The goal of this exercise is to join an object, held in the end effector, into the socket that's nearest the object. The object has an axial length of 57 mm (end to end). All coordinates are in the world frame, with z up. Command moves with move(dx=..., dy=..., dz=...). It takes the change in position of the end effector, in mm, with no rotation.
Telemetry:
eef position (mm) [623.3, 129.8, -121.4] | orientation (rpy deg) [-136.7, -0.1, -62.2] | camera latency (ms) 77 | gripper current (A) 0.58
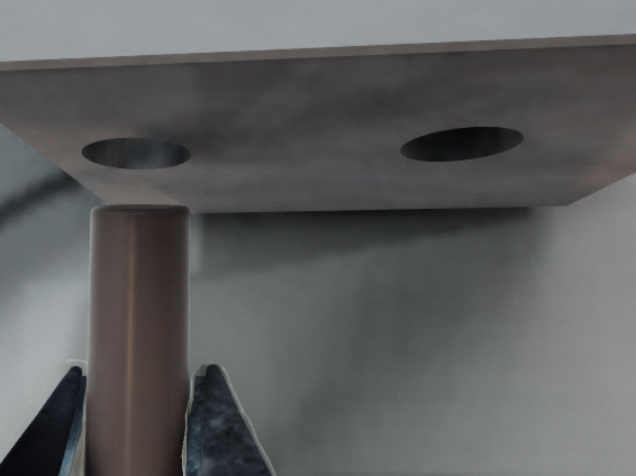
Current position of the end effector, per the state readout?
[623.3, 129.8, -121.4]
